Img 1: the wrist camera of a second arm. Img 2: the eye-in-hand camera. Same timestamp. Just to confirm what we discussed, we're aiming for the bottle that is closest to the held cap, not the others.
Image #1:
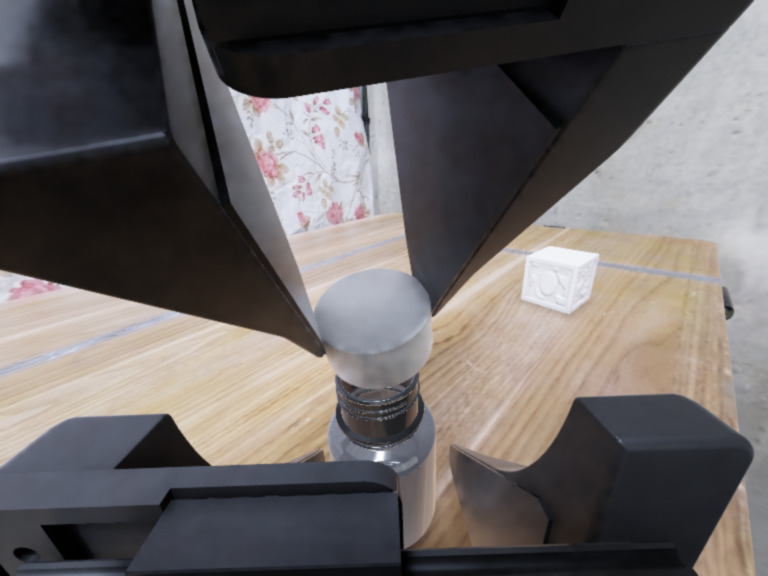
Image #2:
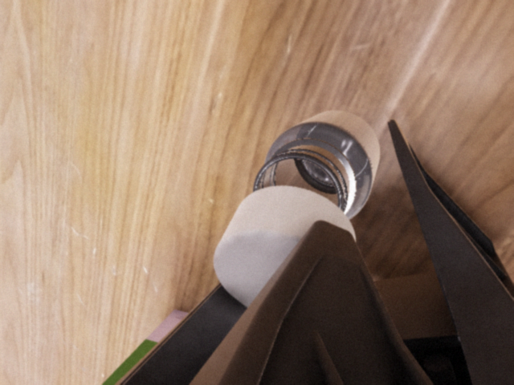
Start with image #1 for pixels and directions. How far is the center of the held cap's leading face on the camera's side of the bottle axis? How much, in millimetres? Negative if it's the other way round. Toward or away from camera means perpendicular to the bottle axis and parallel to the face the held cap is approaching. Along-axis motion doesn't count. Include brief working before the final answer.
Image #1: leading end at [379, 341], bottle at [376, 371]
Image #2: leading end at [292, 234], bottle at [295, 199]
Let g be the gap along the axis, d the offset away from image #1's camera, and s the offset to the right in image #1
s ≈ 1.8 mm
In image #1 it looks 10.1 mm out along the axis: 0.78 g + 0.62 d - 0.01 s = 10.1
In image #2 it looks 6.3 mm across the axis (right is positive): -0.89 d + 0.45 s = 6.3
Solving: g = 17.9 mm, d = -6.2 mm
Final answer: 6.2
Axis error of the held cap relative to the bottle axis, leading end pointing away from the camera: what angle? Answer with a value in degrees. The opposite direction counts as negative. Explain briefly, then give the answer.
If it were straight, the held cap would be seen about 57° from end-on
It's seen about 39° from end-on
Its rear end leans 57 - 39 = 18° nearer to the camera, so its leading end points further from the camera
Final answer: 18
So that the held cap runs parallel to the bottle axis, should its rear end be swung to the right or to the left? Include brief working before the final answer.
Leading end at [379, 341]
10 mm back along its center line: [375, 322]
If it were straight, that would be at [377, 316]
The difference has a component of 2.8 px to the left
At about 2.98 px/mm, that's 2.8 / 2.98 = 0.9 mm
Its rear end leans asin(0.9 / 10) = 5° that way, so its leading end points to the right
Final answer: Right
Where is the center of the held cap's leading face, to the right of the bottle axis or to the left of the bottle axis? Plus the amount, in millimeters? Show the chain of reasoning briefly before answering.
Leading end at [379, 341], bottle at [376, 371]
Gap along the axis ≈ 17.8 mm
Pushed straight on, it lands at [382, 381]
Its miss has a component of 4.8 px to the right
Scale that way ≈ 2.6 px/mm
Offset = 4.8 / 2.6 = 1.8 mm
Final answer: 1.8 mm right
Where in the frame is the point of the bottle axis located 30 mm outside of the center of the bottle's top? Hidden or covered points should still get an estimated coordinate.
[370, 302]
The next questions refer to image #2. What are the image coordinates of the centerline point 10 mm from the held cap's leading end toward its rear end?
[284, 259]
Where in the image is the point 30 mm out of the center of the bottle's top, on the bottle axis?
[264, 235]
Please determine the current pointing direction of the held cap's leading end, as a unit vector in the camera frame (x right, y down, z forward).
[0.30, -0.60, 0.74]
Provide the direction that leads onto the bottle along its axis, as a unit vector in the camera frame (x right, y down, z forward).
[0.38, -0.31, 0.87]
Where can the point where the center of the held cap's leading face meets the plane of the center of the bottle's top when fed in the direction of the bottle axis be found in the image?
[307, 213]
